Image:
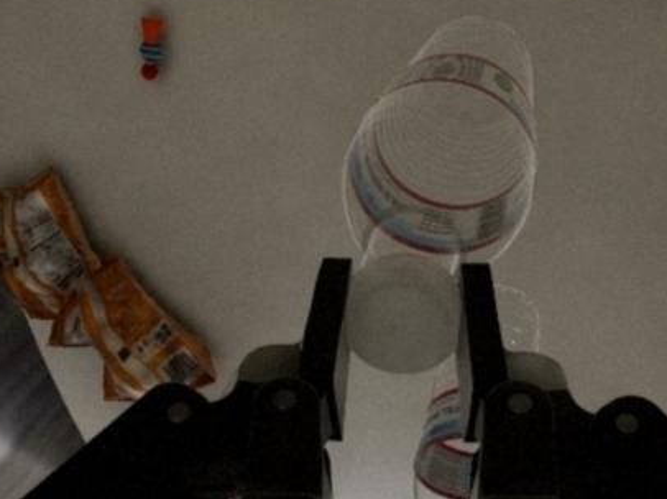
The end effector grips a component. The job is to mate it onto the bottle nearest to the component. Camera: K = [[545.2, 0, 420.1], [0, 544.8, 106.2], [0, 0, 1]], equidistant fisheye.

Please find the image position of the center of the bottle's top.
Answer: [405, 275]
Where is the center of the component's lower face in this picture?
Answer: [403, 305]
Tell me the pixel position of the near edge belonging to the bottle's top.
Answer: [417, 238]
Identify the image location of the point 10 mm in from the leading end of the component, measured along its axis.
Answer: [403, 325]
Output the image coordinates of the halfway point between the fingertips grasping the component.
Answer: [404, 289]
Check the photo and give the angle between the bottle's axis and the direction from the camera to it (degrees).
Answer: 38 degrees
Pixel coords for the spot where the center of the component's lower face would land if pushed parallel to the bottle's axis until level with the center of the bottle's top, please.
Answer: [406, 294]
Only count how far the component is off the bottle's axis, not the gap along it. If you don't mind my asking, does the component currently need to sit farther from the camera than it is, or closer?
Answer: closer
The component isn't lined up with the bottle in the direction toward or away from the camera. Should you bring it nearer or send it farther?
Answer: Nearer
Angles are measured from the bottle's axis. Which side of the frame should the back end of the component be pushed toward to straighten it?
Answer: Left
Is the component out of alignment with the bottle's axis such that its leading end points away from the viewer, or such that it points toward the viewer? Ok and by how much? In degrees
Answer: away, 15 degrees
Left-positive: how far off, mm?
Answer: -1.7 mm
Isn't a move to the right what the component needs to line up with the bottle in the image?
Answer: No
